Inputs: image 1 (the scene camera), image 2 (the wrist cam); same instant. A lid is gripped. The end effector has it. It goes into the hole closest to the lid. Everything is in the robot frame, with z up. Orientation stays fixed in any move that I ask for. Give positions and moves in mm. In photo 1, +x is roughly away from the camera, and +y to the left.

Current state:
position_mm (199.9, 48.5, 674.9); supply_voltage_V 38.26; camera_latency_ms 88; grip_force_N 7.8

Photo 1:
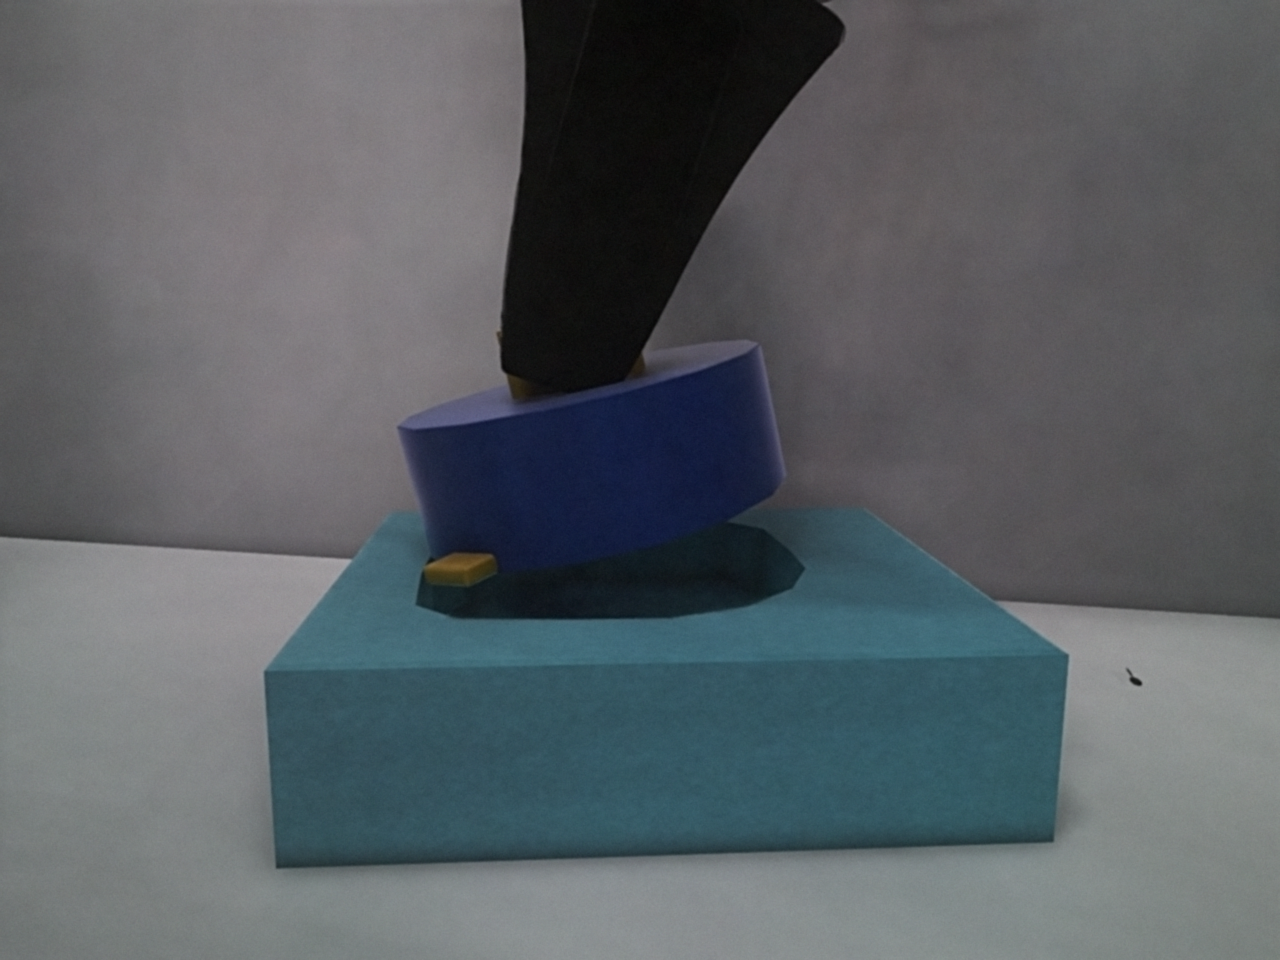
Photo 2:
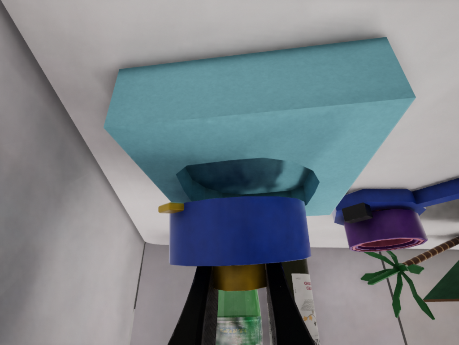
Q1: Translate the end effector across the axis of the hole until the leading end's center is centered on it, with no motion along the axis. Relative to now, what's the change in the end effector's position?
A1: (-8.3, -0.7, 0.0)
